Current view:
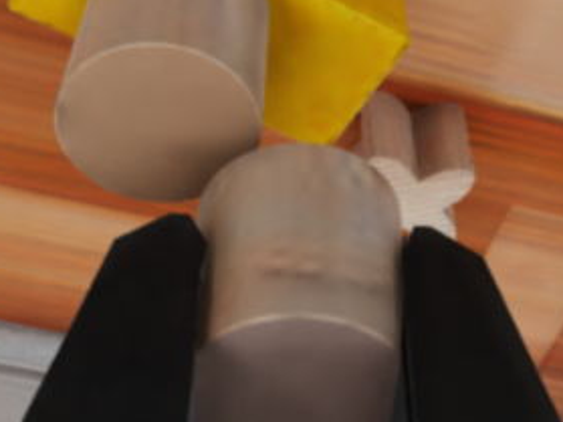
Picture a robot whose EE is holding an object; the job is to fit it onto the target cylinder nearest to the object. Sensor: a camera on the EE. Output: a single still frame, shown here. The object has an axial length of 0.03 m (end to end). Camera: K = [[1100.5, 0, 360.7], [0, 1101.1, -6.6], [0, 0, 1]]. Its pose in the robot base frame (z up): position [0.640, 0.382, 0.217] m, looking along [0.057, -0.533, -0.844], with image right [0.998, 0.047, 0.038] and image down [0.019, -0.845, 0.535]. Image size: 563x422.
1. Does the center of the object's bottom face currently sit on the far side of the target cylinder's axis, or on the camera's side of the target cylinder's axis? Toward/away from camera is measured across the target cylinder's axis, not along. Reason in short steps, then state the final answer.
Leading end at (299, 217), target cylinder at (158, 128)
Gap along the axis ≈ 3.1 mm
Pushed straight on, it lands at (299, 202)
Its miss has a component of 62.7 px away from the camera
Scale that way ≈ 5.34 px/mm
Offset = 62.7 / 5.34 = 11.7 mm
=> far side

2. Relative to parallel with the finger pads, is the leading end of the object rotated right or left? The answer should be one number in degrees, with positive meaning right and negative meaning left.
0

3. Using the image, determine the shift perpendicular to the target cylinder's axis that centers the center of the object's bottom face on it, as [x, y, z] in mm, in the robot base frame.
[-19.8, 13.5, 0.0]

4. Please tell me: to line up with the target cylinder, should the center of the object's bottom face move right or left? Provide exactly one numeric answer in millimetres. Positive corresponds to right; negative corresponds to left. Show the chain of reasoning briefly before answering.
Leading end at (299, 217), target cylinder at (158, 128)
Gap along the axis ≈ 3.1 mm
Pushed straight on, it lands at (299, 202)
Its miss has a component of 147.4 px right
Scale that way ≈ 7.06 px/mm
Offset = 147.4 / 7.06 = 20.9 mm
=> -20.9

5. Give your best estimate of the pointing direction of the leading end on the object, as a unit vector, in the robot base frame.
[0.00, 0.01, -1.00]

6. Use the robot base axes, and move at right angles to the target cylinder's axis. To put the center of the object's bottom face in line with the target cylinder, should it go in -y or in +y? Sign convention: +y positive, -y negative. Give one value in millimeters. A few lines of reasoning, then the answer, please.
Move right ≈ -20.9 mm, along [1.00, -0.09, 0.00]
Move away from the camera ≈ -11.7 mm, along [-0.09, -1.00, 0.00]
y: -20.9 × -0.09 + -11.7 × -1.0 = 13.6 mm
=> 13.6

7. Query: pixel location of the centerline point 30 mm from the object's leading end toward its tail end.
(296, 394)

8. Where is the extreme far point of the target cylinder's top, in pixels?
(154, 205)

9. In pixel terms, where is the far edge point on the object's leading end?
(289, 287)

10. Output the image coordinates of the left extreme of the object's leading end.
(197, 209)

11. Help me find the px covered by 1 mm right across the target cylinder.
7.3

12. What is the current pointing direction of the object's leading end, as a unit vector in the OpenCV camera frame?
[-0.03, -0.55, 0.84]

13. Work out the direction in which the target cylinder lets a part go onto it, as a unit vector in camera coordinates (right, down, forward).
[-0.04, -0.54, 0.84]

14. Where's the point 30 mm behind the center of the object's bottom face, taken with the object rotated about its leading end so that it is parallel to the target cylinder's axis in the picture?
(297, 392)
